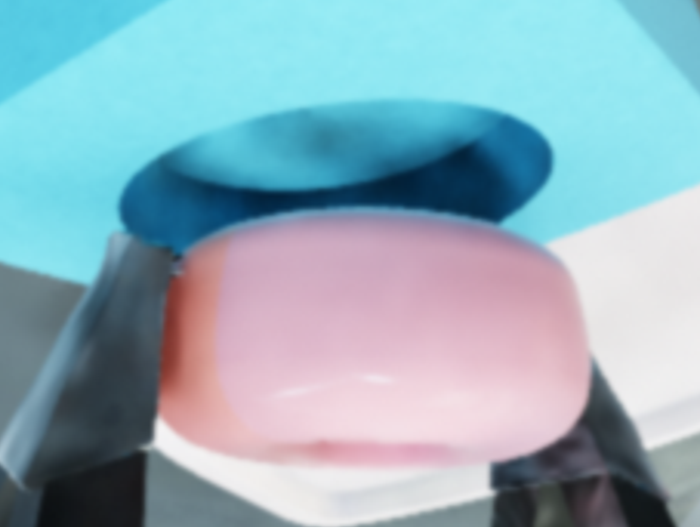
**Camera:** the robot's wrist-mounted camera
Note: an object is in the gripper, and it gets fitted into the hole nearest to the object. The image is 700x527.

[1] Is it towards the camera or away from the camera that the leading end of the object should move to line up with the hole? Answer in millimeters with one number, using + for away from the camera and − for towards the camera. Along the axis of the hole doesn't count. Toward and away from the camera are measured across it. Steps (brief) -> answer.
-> Leading end at (369, 268), hole at (338, 205)
Gap along the axis ≈ 9.7 mm
Pushed straight in, it lands at (360, 204)
Its miss has a component of 2.5 px away from the camera
Scale that way ≈ 2.53 px/mm
Offset = 2.5 / 2.53 = 1.0 mm
Answer: -1.0

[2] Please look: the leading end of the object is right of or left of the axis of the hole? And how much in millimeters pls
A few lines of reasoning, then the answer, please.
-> Leading end at (369, 268), hole at (338, 205)
Gap along the axis ≈ 9.7 mm
Pushed straight in, it lands at (360, 204)
Its miss has a component of 21.4 px right
Scale that way ≈ 6.98 px/mm
Offset = 21.4 / 6.98 = 3.1 mm
Answer: Right, 3.1 mm

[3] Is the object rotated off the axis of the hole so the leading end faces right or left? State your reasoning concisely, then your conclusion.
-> Leading end at (369, 268)
20 mm back along its center line: (368, 408)
If it were straight, that would be at (390, 407)
The difference has a component of 22.6 px left
At about 7.59 px/mm, that's 22.6 / 7.59 = 3.0 mm
Its rear end leans asin(3.0 / 20) = 9° that way, so its leading end points right
Answer: Right

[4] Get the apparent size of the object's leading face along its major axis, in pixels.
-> 368 px

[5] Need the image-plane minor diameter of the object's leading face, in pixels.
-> 117 px
